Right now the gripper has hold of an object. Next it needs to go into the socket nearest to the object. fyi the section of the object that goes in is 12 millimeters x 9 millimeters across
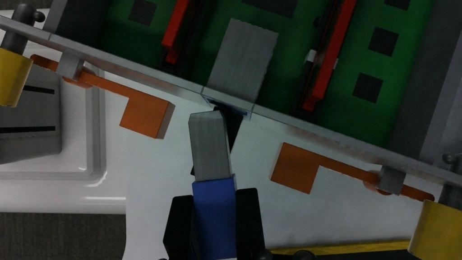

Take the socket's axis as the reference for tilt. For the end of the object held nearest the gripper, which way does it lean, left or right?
right
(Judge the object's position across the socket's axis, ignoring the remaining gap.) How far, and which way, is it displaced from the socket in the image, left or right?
6.4 mm left
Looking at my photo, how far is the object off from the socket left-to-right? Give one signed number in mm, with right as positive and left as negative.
-6.4 mm
